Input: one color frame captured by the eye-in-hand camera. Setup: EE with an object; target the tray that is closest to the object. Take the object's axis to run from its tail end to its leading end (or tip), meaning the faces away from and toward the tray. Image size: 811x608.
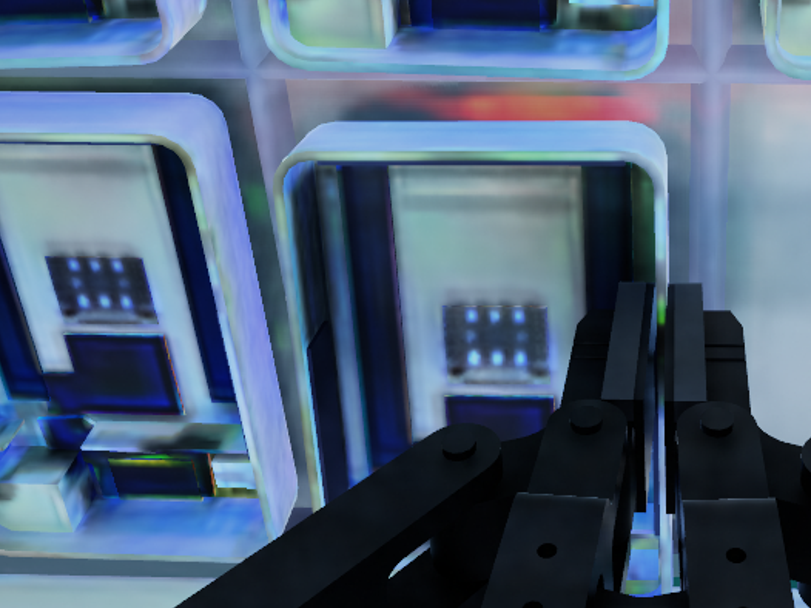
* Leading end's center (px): (499, 369)
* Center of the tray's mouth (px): (501, 338)
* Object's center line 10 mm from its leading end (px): (491, 398)
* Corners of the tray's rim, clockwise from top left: (260, 78), (704, 82), (696, 550), (341, 539)
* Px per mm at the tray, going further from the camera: 3.8
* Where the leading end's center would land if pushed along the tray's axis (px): (506, 340)
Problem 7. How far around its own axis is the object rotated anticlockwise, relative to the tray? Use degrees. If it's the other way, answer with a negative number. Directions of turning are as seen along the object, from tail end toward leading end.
+1
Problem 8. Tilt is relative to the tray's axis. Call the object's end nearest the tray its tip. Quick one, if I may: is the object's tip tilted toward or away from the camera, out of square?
Away
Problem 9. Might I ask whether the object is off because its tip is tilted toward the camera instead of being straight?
No
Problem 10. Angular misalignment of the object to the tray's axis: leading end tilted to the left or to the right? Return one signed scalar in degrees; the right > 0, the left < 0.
+2
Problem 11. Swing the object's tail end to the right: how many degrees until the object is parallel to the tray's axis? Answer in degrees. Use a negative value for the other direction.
+2
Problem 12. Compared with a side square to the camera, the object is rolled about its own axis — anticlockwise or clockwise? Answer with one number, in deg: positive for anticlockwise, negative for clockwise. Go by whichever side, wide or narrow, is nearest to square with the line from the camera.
+18
